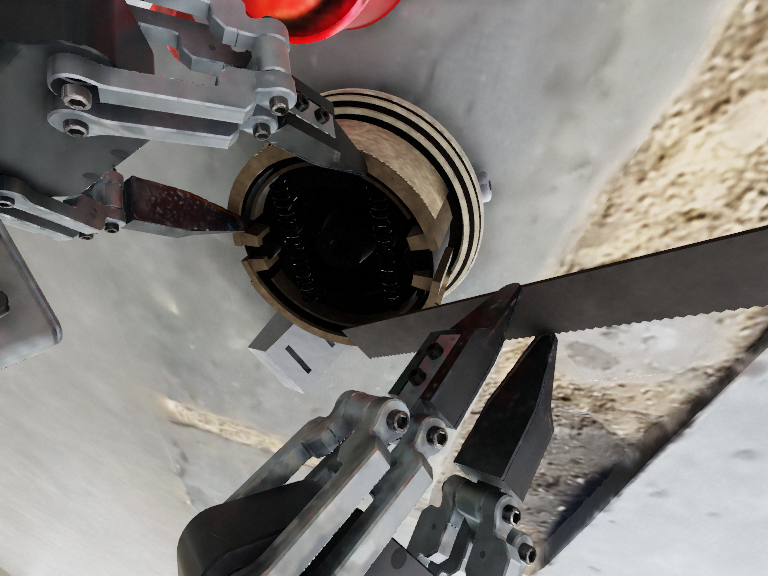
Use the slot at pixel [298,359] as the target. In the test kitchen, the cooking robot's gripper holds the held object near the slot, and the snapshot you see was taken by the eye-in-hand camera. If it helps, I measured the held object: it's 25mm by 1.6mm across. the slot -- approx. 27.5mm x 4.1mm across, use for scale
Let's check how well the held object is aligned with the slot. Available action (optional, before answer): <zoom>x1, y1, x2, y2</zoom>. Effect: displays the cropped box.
<zoom>210, 200, 470, 460</zoom>
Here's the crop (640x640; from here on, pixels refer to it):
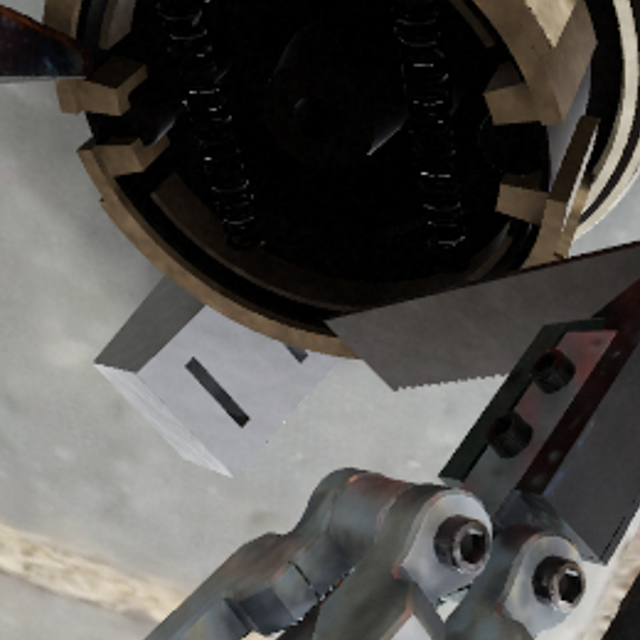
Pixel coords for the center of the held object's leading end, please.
(360, 354)
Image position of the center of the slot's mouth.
(218, 392)
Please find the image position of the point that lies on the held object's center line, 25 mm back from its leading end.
(428, 341)
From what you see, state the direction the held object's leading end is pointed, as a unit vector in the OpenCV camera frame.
[-0.63, 0.21, 0.75]
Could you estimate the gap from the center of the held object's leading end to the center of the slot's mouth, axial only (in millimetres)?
87
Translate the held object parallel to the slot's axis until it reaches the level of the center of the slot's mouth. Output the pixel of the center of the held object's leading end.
(212, 336)
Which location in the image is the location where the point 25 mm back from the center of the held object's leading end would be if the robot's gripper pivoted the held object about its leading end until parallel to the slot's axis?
(421, 361)
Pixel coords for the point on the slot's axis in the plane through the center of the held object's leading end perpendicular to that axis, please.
(367, 428)
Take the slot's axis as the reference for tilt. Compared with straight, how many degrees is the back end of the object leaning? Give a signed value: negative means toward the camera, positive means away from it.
+3°
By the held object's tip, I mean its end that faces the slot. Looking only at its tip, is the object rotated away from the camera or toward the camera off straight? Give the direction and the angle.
Toward the camera, 3°
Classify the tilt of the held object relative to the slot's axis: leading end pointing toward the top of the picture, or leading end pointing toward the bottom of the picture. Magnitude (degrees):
10 degrees down
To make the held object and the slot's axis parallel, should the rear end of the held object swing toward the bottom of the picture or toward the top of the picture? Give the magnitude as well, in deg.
10 degrees down
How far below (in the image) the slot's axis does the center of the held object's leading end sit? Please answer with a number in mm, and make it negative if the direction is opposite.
-16
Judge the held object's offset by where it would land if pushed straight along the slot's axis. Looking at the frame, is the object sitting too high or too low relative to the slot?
Too high
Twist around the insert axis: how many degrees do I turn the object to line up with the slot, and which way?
4°, clockwise
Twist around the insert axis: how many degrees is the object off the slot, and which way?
4°, counterclockwise
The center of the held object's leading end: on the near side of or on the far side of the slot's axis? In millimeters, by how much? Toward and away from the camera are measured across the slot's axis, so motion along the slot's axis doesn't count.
6 mm to the near side
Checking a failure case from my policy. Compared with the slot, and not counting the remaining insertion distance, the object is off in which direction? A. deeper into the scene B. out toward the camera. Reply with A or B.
B
